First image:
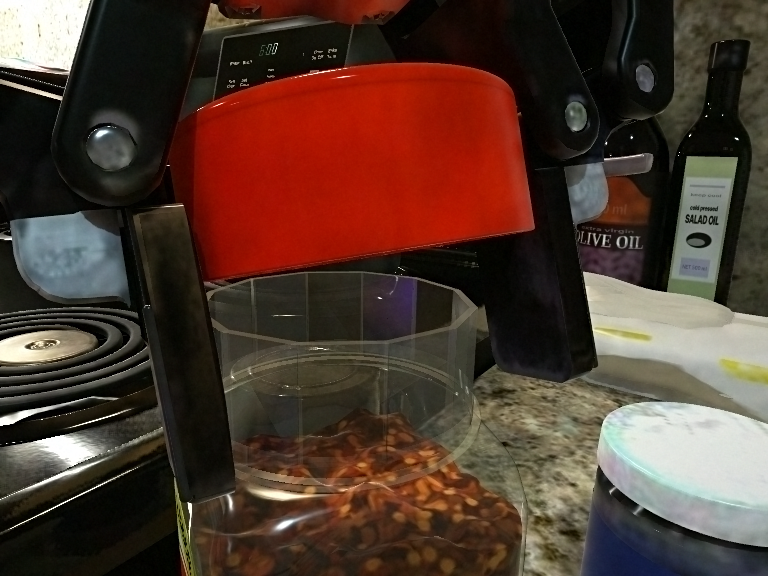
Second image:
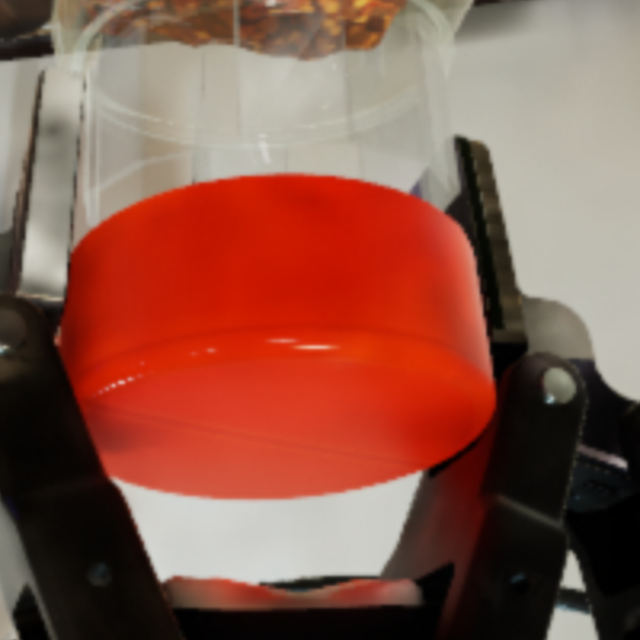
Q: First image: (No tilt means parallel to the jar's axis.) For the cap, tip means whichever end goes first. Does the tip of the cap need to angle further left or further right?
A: Further left

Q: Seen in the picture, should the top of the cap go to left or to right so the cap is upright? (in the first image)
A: right

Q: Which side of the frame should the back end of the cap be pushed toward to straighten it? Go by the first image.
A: Right

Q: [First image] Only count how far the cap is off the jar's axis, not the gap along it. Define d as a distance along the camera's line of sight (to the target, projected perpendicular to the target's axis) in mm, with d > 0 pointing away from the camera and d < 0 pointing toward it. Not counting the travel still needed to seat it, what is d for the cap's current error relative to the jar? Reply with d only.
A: -6.2

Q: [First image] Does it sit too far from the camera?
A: No.

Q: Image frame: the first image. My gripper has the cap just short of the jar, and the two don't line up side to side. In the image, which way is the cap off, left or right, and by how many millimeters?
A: Right, 4.5 mm

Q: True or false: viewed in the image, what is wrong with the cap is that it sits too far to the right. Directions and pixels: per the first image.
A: True

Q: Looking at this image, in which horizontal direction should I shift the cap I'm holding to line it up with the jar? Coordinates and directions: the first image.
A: To the left.

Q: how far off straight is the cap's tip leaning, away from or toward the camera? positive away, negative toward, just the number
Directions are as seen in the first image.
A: -11°

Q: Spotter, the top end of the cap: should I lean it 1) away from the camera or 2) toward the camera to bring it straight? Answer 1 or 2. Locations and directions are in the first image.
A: 2

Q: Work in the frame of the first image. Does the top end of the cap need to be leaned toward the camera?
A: Yes
